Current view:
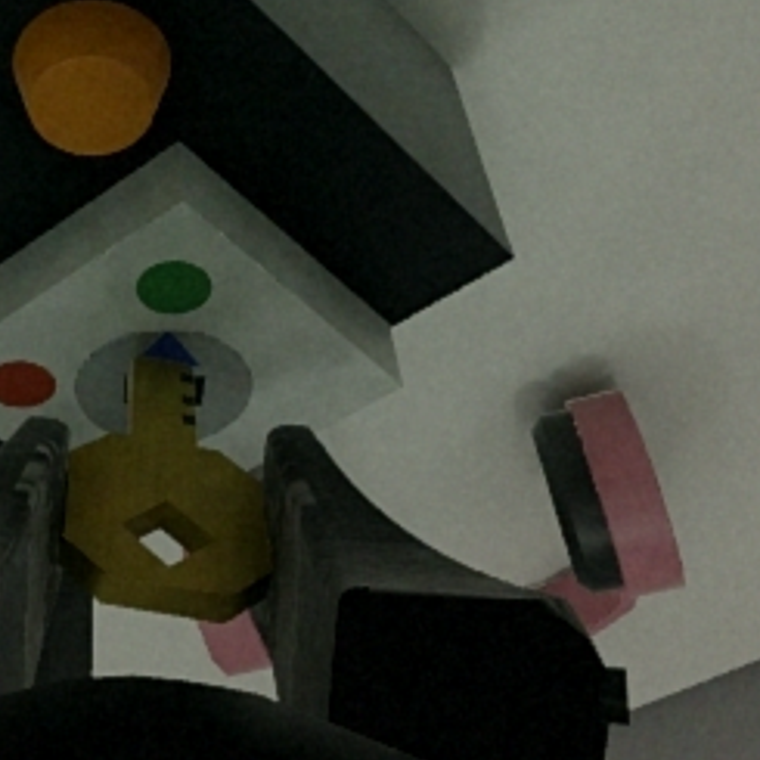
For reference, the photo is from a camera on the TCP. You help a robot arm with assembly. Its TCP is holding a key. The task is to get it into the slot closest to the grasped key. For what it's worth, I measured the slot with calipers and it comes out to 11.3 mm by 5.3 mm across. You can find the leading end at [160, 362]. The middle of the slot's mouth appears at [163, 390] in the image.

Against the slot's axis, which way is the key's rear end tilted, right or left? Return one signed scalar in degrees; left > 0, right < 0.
0
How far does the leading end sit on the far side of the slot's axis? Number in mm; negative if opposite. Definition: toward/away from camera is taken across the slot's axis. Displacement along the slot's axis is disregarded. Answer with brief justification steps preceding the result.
Leading end at [160, 362], slot at [163, 390]
Gap along the axis ≈ 1.1 mm
Pushed straight in, it lands at [160, 357]
Its miss has a component of 32.7 px toward the camera
Scale that way ≈ 4.01 px/mm
Offset = 32.7 / 4.01 = 8.2 mm
Answer: -8.2
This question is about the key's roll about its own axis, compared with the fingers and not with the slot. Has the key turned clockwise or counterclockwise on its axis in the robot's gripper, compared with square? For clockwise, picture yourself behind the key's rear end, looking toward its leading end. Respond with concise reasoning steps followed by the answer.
Across its leading end, its midline runs from [133, 358] to [187, 367]
Square in the fingers, that would run from [132, 361] to [187, 363]
So it's rolled about 9° clockwise
Answer: clockwise
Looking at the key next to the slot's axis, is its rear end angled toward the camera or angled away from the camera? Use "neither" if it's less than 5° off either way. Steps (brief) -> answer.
Leading end at [160, 362]
50 mm back along its center line: [165, 578]
If it were straight, that would be at [171, 648]
The difference has a component of 56.9 px toward the camera
At about 4.23 px/mm, that's 56.9 / 4.23 = 13.5 mm
Its rear end leans asin(13.5 / 50) = 16° that way, so its leading end points away from the camera
Answer: toward
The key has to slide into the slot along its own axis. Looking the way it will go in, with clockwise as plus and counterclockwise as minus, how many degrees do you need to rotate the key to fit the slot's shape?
-9°
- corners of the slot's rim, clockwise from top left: [128, 377], [200, 378], [198, 402], [127, 401]
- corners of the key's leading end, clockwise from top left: [135, 350], [189, 359], [185, 375], [131, 365]
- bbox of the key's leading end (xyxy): [131, 350, 189, 375]
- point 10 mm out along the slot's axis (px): [165, 438]
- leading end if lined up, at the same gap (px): [164, 395]
